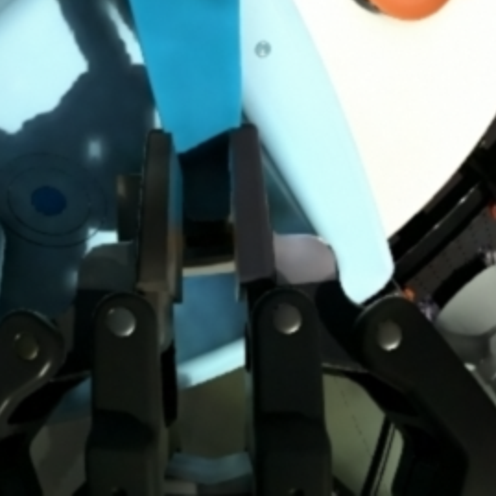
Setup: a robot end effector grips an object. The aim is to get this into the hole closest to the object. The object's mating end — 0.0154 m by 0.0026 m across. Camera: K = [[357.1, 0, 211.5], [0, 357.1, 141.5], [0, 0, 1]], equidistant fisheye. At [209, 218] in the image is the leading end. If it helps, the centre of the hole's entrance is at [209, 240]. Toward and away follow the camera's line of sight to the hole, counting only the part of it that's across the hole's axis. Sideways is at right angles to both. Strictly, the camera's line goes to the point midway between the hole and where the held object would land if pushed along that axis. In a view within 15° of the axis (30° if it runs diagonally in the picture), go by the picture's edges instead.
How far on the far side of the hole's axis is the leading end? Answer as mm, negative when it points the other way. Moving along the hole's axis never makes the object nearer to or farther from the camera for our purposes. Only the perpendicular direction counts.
7

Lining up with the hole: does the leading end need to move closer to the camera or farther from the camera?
Closer

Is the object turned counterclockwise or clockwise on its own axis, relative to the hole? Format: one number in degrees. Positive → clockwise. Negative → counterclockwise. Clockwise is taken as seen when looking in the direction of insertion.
5

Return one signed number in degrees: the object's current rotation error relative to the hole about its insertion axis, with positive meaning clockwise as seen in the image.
5

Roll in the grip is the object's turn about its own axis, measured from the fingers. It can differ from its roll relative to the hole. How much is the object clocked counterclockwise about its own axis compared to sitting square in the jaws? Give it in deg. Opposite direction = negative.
1

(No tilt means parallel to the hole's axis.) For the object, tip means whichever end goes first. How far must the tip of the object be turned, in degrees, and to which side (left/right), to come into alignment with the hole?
12 degrees, left

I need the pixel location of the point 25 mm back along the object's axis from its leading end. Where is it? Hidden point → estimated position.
[204, 187]

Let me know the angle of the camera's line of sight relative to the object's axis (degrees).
22

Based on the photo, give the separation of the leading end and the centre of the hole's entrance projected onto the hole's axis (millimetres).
2

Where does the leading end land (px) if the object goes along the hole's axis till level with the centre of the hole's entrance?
[208, 220]

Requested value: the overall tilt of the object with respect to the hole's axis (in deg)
13
